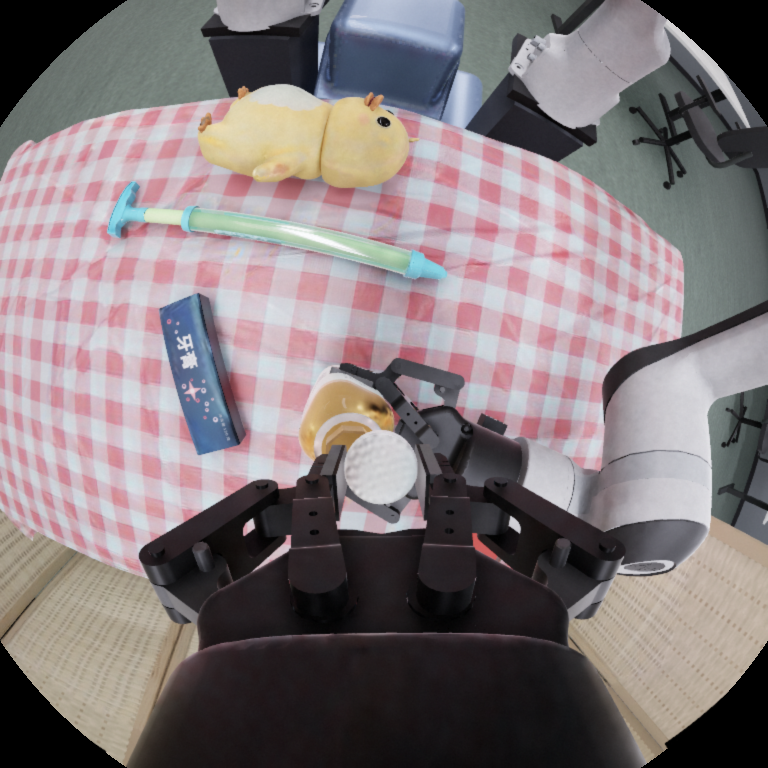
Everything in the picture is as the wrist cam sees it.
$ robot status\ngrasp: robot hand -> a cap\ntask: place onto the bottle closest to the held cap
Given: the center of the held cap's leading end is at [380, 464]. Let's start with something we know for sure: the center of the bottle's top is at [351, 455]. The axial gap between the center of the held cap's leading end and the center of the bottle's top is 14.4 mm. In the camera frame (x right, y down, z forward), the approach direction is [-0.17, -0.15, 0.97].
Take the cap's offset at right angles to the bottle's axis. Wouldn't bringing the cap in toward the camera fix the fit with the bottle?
Yes
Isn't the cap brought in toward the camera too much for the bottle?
No
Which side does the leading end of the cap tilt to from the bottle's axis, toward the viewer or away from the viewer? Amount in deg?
15° away
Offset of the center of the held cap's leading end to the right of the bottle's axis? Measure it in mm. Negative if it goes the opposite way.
13.4
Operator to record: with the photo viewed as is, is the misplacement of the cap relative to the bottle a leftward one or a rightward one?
Rightward
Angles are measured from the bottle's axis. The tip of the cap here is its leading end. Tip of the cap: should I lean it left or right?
Left.
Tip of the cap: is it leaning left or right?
Right.
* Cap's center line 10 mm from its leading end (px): [380, 468]
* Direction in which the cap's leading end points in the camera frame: [-0.01, 0.07, 1.00]
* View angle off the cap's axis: 10°
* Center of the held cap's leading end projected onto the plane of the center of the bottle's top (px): [376, 454]
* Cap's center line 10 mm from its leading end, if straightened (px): [384, 472]
